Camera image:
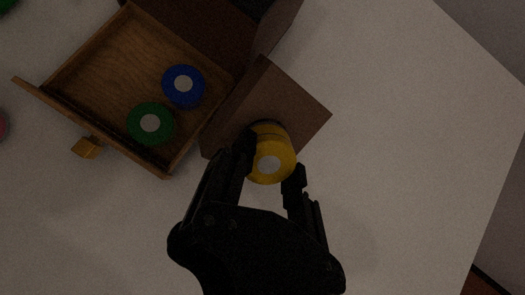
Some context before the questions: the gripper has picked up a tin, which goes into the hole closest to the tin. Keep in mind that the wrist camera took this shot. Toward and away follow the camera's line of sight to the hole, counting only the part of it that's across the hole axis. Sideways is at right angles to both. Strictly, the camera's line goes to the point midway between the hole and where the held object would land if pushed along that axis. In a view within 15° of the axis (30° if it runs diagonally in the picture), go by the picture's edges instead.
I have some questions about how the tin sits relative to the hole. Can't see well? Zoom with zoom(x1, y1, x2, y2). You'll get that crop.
zoom(180, 70, 290, 180)
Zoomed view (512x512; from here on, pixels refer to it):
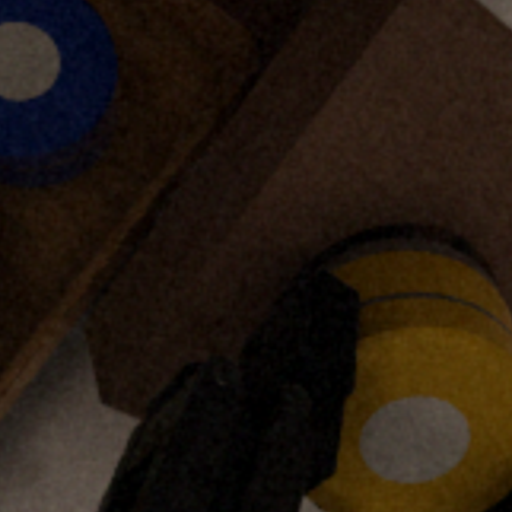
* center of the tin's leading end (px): x=395, y=338
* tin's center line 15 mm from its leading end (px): x=405, y=391
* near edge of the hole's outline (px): x=327, y=247
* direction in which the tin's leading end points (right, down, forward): [-0.10, -0.56, 0.82]
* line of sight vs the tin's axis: 33.8°
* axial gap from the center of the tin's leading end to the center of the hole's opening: 6.9 mm
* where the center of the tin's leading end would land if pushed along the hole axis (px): x=381, y=316

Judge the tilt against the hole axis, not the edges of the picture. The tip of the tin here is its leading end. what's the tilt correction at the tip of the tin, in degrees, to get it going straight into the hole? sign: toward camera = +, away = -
+7.8°

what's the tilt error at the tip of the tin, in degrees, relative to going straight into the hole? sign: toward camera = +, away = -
-7.8°

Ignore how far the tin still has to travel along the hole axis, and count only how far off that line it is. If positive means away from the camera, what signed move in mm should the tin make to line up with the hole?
+4.2 mm

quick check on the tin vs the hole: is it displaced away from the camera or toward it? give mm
toward the camera, 4.2 mm

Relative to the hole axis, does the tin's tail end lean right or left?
left
